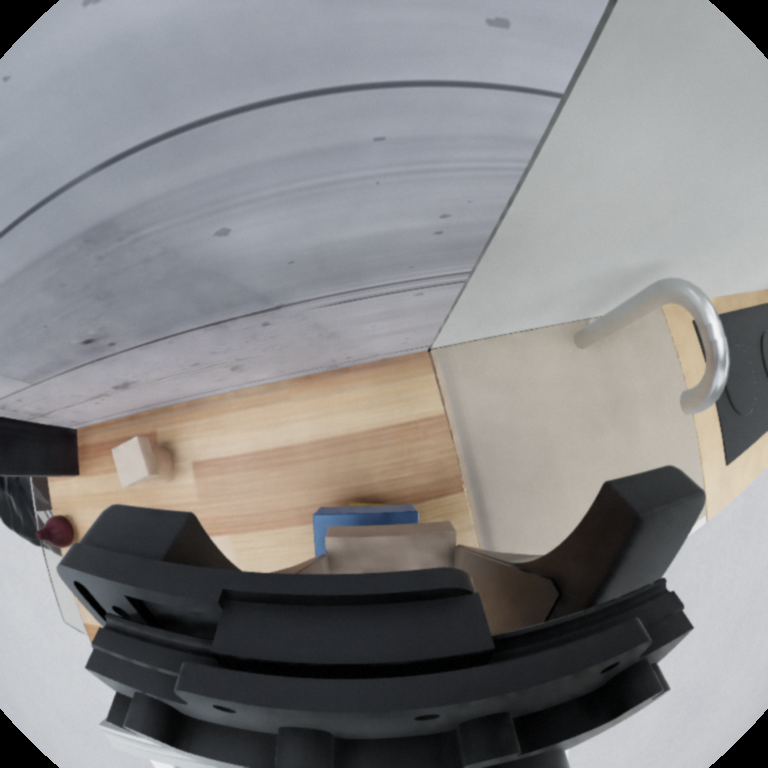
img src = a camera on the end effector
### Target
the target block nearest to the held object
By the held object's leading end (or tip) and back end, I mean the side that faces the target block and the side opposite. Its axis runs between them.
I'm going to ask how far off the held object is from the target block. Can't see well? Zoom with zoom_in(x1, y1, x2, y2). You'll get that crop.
zoom_in(250, 410, 520, 680)
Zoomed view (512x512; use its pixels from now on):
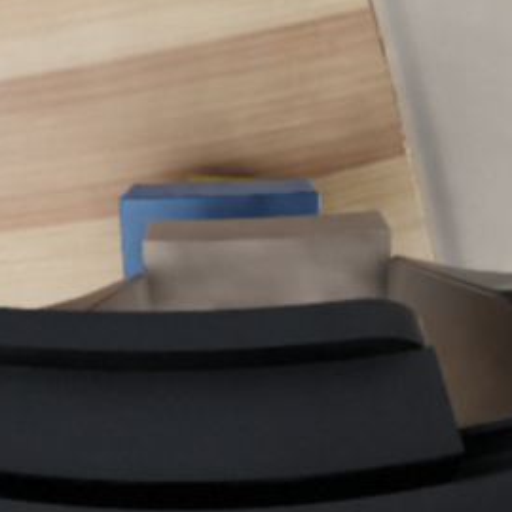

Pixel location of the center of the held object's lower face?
(266, 266)

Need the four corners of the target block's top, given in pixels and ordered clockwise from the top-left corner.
(117, 196), (320, 190), (322, 282), (122, 288)

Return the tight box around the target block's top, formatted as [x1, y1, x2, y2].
[117, 190, 322, 288]

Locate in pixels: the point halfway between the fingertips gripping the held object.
(264, 282)

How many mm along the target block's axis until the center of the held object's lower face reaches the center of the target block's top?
Can't tell exactly from nearly end-on: about 10 to 31 mm. A look from the side would help.

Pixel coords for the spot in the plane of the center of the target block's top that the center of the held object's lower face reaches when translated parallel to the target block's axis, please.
(262, 246)

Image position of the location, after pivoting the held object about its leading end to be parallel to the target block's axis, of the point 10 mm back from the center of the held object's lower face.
(268, 277)

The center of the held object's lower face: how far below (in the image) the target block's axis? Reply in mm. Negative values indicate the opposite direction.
1.3

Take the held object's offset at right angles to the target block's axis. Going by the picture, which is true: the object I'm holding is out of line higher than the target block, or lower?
lower

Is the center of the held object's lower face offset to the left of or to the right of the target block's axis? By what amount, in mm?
Right, 12.1 mm

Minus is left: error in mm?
12.1 mm

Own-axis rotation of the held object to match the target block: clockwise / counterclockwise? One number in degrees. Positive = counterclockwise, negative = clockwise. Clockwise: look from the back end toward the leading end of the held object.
0

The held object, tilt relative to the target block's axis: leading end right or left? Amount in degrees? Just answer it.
0°

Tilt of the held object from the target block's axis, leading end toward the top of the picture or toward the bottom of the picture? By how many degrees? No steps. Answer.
Up, 9°
